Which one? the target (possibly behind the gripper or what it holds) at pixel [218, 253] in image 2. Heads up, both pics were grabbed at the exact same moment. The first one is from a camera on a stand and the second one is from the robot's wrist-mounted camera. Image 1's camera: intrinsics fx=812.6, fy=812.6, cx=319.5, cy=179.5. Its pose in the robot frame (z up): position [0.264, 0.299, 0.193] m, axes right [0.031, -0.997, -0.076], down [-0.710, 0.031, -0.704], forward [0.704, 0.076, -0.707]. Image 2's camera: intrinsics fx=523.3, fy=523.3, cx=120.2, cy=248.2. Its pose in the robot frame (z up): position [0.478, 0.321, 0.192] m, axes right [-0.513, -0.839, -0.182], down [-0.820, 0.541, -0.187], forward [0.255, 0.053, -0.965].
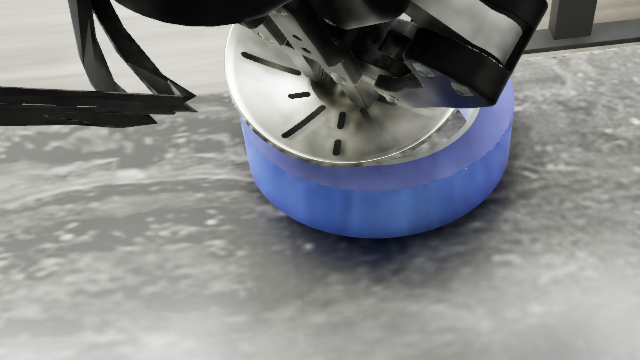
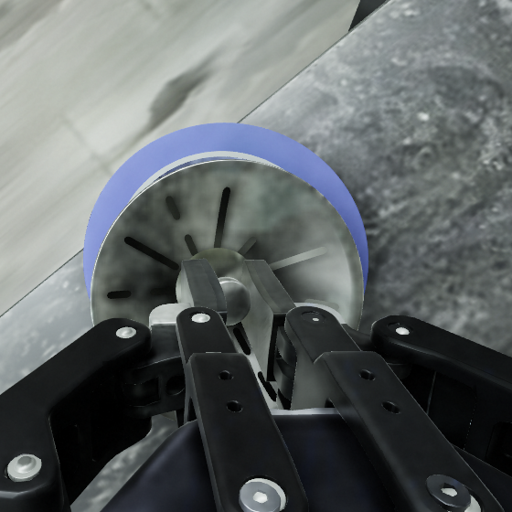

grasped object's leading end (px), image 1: (349, 78)
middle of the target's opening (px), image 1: (374, 92)
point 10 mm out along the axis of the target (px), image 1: (373, 71)
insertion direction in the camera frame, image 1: [0.08, 0.70, 0.71]
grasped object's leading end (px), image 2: (216, 287)
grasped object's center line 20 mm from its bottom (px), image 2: (230, 300)
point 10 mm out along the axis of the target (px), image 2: (218, 248)
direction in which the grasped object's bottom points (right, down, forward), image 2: [-0.03, -0.12, 0.99]
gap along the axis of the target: 0.0169 m
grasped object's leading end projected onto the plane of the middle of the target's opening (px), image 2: (216, 292)
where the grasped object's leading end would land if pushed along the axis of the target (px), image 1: (351, 113)
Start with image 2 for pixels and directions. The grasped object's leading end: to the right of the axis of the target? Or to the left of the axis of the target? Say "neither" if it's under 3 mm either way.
neither
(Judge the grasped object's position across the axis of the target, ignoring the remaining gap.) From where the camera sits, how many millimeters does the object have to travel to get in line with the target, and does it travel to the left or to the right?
1.2 mm, to the right
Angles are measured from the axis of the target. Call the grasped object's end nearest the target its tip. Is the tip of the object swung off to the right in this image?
No.
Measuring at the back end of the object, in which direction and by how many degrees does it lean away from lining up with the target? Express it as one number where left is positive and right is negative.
-12°
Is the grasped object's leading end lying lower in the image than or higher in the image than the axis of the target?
lower
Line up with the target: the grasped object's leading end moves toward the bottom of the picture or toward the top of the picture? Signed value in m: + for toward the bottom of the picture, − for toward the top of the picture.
-0.0149
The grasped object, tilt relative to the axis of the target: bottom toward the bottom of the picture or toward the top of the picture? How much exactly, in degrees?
up, 18°
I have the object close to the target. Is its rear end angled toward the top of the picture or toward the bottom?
Bottom
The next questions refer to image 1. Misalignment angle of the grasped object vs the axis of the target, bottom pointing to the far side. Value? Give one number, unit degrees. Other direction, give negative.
21
